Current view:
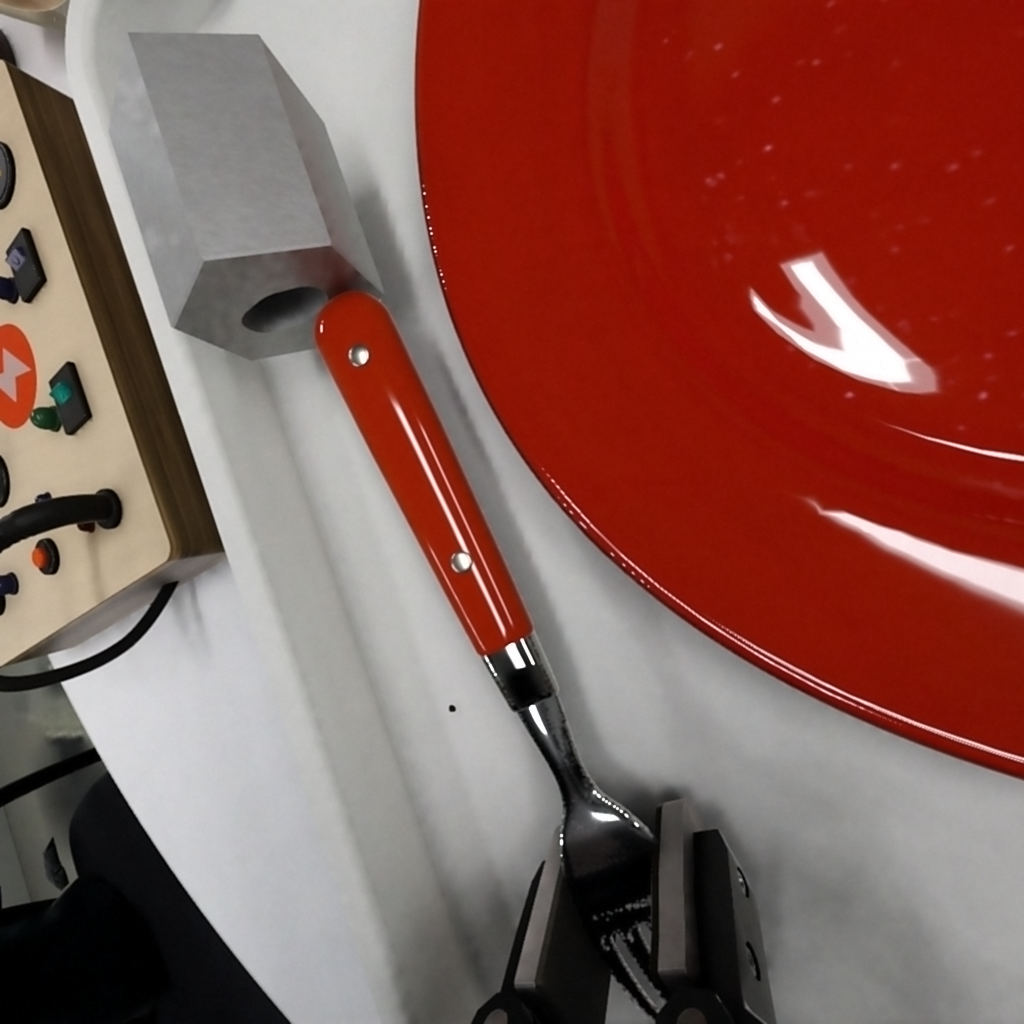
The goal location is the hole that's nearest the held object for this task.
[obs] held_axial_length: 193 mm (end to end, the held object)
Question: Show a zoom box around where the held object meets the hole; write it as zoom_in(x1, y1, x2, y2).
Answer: zoom_in(100, 120, 520, 540)
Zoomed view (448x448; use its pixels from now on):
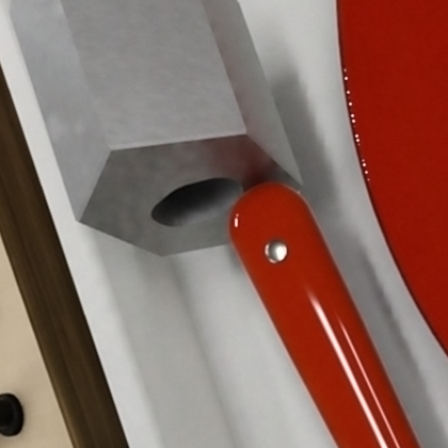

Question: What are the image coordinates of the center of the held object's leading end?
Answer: (254, 190)

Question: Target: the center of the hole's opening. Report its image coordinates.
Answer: (198, 203)

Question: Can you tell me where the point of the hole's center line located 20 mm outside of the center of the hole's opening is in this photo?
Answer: (227, 290)

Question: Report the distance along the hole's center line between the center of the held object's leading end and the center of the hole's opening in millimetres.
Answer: 0.4 mm

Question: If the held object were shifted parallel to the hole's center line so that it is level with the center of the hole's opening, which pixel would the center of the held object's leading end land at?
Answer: (253, 188)

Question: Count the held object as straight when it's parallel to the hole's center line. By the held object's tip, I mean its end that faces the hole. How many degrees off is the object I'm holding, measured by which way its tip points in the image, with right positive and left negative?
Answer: -6°

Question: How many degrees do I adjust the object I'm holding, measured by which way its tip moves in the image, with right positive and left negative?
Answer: 6°
